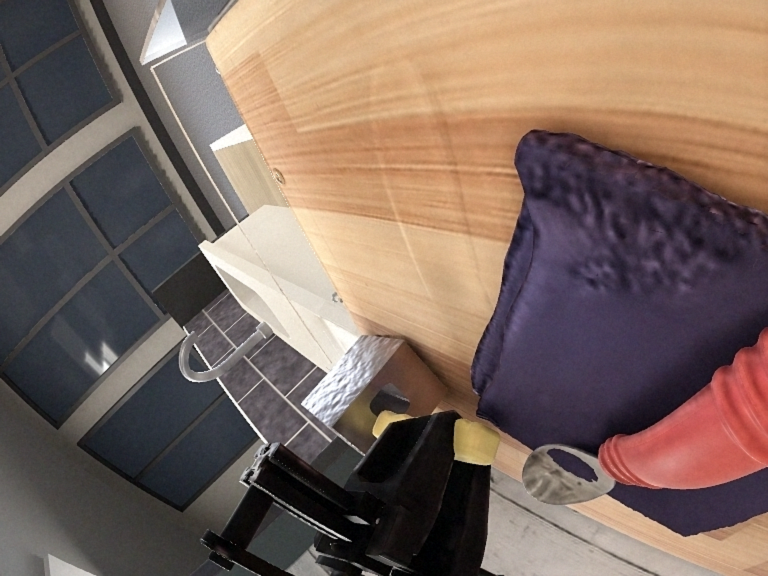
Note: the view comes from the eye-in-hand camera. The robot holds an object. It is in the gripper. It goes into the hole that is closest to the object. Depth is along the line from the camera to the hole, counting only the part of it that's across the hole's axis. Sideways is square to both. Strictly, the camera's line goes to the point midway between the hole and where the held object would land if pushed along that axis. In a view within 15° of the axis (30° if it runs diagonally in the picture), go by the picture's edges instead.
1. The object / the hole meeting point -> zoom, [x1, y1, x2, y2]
[320, 310, 480, 470]
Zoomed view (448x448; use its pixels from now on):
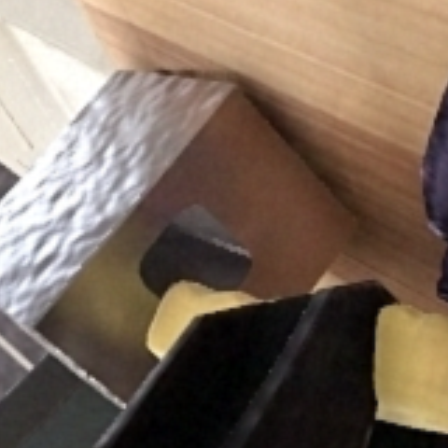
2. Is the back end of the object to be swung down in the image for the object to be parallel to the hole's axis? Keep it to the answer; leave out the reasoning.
yes
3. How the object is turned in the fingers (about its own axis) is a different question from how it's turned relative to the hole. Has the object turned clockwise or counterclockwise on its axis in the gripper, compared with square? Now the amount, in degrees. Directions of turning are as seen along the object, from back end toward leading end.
counterclockwise, 14°
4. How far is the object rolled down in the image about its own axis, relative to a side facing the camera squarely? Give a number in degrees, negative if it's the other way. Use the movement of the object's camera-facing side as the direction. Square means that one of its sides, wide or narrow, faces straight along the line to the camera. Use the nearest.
-10
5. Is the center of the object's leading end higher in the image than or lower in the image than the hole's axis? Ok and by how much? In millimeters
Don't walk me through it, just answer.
lower, 8.8 mm
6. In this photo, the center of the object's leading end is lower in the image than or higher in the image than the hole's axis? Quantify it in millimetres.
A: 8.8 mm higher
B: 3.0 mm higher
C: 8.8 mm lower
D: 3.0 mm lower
C
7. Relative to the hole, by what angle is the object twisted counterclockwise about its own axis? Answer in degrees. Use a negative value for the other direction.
15
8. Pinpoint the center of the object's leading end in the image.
(187, 327)
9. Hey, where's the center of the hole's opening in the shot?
(196, 267)
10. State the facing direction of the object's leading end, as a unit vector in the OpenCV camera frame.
[-0.54, 0.20, 0.82]
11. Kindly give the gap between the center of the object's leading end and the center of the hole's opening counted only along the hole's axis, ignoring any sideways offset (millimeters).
3.3 mm
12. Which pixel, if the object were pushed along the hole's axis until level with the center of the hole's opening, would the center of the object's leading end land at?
(176, 322)
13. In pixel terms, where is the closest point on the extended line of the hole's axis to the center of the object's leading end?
(208, 272)
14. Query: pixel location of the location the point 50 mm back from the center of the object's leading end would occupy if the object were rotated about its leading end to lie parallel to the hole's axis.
(419, 442)
